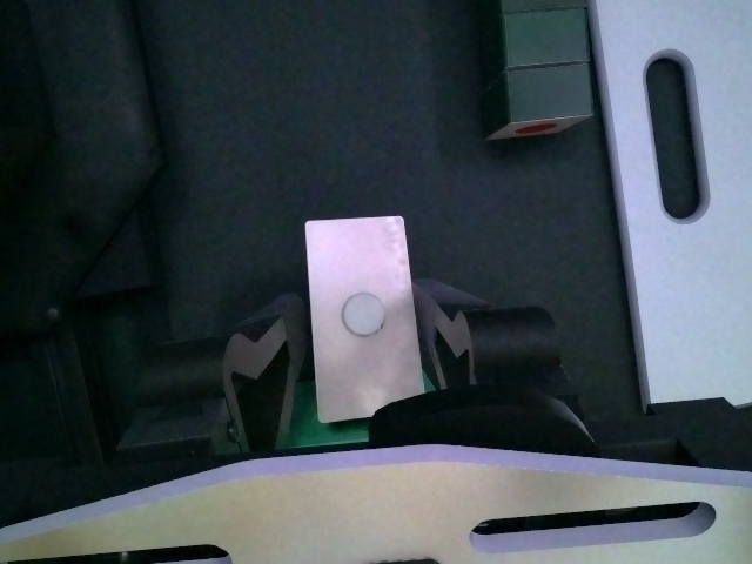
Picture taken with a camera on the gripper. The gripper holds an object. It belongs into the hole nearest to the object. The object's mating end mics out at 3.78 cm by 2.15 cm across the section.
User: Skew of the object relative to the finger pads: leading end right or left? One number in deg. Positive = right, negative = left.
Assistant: -1

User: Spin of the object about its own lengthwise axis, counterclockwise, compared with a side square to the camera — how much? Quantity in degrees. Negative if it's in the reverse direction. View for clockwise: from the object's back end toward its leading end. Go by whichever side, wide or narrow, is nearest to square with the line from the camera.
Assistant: 5

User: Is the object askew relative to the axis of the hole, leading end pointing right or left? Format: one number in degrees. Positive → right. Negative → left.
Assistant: -1

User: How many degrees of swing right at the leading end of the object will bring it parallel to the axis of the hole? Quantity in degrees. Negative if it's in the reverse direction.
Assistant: 1

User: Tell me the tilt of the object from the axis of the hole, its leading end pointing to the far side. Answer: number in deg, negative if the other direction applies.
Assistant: -12

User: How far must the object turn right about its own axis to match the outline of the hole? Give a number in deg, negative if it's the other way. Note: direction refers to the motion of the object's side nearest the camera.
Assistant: -4

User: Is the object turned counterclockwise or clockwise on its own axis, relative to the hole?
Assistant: Counterclockwise

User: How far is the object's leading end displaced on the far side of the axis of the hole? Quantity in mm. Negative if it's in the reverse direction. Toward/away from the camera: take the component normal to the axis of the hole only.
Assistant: -2.8

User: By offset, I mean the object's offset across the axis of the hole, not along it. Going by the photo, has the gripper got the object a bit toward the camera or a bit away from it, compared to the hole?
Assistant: A bit toward the camera, 2.8 mm.

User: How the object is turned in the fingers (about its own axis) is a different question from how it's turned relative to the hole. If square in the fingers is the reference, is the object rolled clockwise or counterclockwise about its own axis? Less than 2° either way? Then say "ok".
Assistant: Counterclockwise

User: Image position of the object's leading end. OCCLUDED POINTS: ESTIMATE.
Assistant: [369, 414]

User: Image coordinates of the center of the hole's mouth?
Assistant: [368, 418]

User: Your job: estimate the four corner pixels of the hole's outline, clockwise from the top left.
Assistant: [312, 413], [419, 401], [430, 424], [308, 437]

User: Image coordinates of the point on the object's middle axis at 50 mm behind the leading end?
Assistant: [358, 279]

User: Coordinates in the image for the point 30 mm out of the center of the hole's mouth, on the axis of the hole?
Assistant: [360, 338]

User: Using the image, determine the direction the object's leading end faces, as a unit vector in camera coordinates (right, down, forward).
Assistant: [0.08, 0.99, -0.13]

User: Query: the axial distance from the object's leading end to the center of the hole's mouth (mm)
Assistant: 2.3 mm

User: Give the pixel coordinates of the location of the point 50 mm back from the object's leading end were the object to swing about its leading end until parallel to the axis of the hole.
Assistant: [356, 278]

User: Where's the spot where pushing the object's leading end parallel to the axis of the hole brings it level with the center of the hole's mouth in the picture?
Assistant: [369, 420]

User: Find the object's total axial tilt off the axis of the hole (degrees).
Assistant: 12°
